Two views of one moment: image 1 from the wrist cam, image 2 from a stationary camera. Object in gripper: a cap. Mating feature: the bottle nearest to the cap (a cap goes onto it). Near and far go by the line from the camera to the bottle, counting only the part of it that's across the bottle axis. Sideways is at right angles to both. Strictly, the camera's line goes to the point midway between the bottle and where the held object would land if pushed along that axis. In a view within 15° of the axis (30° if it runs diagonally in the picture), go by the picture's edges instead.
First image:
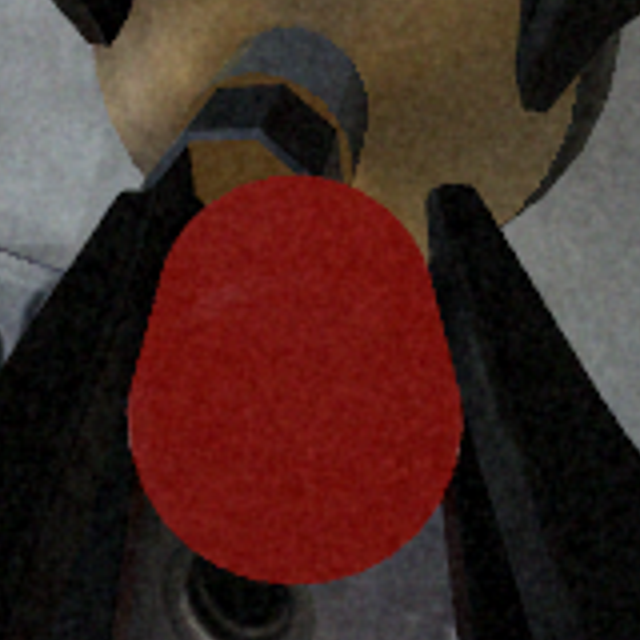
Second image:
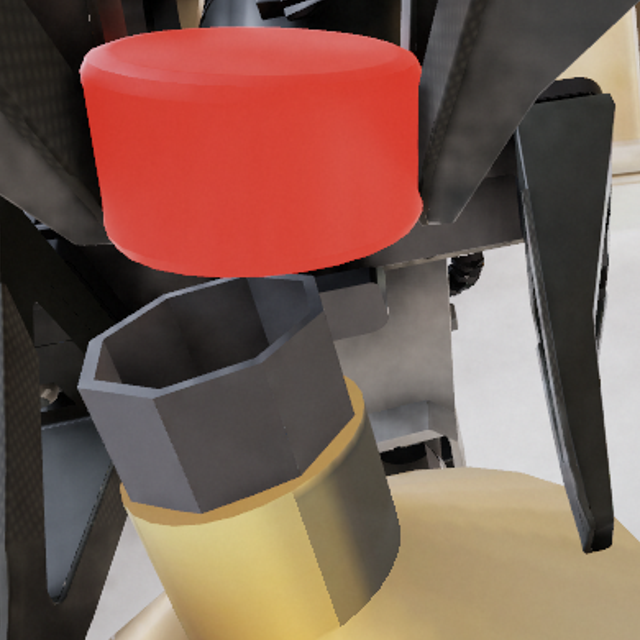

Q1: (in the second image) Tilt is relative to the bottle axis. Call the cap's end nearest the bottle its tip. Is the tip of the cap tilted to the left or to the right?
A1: The tip is tilted to the left.

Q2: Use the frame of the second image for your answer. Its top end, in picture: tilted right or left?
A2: right

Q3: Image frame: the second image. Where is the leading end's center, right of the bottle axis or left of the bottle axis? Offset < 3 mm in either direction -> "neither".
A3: right

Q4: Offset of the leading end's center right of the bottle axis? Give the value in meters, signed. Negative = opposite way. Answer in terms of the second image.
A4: 0.0101
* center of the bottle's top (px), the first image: (232, 221)
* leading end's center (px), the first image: (295, 300)
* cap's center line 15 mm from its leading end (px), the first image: (294, 395)
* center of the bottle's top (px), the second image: (208, 325)
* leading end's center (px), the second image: (278, 221)
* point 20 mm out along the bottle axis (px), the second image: (151, 170)
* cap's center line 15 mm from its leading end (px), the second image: (268, 94)
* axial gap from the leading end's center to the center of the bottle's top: 0.0118 m
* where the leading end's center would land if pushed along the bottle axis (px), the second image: (304, 308)
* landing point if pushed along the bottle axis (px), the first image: (312, 244)

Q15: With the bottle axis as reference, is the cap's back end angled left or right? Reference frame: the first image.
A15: right

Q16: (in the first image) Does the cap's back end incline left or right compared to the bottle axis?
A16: right
